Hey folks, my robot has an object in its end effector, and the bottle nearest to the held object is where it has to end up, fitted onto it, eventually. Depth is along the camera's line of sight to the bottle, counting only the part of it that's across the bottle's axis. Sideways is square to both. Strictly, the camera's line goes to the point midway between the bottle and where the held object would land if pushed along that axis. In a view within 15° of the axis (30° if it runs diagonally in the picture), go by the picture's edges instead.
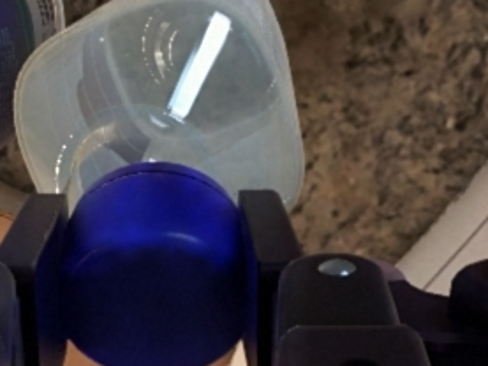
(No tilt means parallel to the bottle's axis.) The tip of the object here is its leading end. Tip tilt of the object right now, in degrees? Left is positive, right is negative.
+10°

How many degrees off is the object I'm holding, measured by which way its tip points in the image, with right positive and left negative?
-10°

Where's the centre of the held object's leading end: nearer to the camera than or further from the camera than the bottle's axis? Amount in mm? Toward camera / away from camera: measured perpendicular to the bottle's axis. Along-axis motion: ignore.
nearer, 3.1 mm

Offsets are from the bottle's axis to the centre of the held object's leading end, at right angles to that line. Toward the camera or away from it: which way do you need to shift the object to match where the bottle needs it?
Away

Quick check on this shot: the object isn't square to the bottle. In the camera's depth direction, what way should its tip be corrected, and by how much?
Away from the camera, 9°

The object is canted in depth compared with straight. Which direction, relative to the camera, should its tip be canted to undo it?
Away from the camera
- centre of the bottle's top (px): (119, 221)
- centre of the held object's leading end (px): (156, 231)
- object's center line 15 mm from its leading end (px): (154, 287)
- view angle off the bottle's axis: 25°
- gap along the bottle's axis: 5.1 mm
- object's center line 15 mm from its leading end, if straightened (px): (142, 270)
